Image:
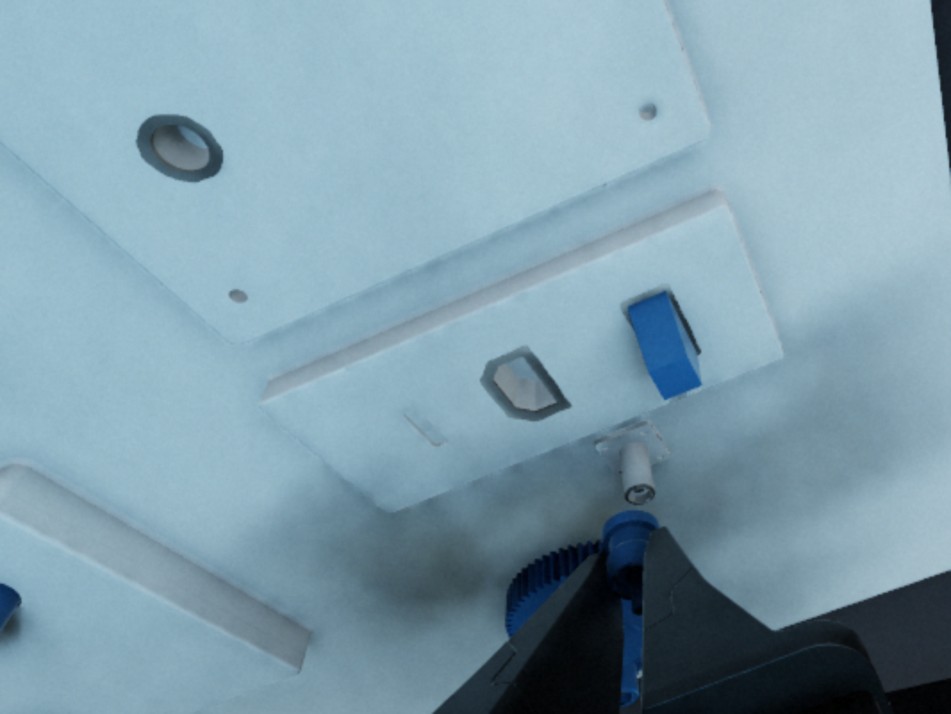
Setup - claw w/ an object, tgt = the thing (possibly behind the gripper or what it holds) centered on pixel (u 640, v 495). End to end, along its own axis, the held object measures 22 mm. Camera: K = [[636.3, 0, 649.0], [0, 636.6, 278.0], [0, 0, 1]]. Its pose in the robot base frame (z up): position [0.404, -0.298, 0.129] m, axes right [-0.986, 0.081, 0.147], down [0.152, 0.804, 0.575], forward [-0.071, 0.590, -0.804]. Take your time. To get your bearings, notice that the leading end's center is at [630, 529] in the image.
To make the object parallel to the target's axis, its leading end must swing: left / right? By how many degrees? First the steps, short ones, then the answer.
Leading end at [630, 529]
20 mm back along its center line: [639, 601]
If it were straight, that would be at [641, 607]
The difference has a component of 1.1 px left
At about 4.43 px/mm, that's 1.1 / 4.43 = 0.2 mm
Its back end leans asin(0.2 / 20) = 1° that way, so its leading end points right
Final answer: 1 deg left
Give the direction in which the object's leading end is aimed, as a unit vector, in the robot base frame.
[-0.01, 0.13, -0.99]
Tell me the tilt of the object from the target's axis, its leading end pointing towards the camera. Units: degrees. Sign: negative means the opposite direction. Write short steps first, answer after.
Leading end at [630, 529]
20 mm back along its center line: [639, 601]
If it were straight, that would be at [641, 607]
The difference has a component of 6.0 px closer to the camera
At about 2.25 px/mm, that's 6.0 / 2.25 = 2.7 mm
Its back end leans asin(2.7 / 20) = 8° that way, so its leading end points farther from the camera
Final answer: -8
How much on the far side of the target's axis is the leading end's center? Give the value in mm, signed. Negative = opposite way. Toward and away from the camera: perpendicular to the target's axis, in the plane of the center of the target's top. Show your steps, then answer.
Leading end at [630, 529], target at [640, 495]
Gap along the axis ≈ 11.9 mm
Pushed straight on, it lands at [625, 489]
Its miss has a component of 8.5 px closer to the camera
Scale that way ≈ 2.27 px/mm
Offset = 8.5 / 2.27 = 3.7 mm
Final answer: -3.7
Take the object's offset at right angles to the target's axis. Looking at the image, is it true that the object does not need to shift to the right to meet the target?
No
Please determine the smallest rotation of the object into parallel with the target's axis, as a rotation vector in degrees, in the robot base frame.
[-8, -1, 0]
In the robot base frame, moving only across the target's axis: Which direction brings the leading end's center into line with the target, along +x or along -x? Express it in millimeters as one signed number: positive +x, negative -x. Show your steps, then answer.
Move right ≈ 3.7 mm, along [-1.00, 0.01, 0.00]
Move farther from the camera ≈ 3.7 mm, along [0.01, 1.00, 0.00]
x: 3.7 × -1.0 + 3.7 × 0.01 = -3.7 mm
Final answer: -3.7
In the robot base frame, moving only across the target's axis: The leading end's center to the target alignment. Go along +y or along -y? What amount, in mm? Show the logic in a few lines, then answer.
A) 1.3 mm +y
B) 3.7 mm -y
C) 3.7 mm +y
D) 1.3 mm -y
Move right ≈ 3.7 mm, along [-1.00, 0.01, 0.00]
Move farther from the camera ≈ 3.7 mm, along [0.01, 1.00, 0.00]
y: 3.7 × 0.01 + 3.7 × 1.0 = 3.7 mm
Final answer: C
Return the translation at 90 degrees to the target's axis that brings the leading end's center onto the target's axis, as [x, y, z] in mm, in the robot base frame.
[-3.7, 3.8, 0.0]
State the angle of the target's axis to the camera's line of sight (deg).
55
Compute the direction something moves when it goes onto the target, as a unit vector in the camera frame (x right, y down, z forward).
[-0.15, -0.58, 0.80]
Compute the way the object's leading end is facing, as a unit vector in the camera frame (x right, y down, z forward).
[-0.12, -0.46, 0.88]
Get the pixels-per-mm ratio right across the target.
3.7
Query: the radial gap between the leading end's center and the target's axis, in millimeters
5.3
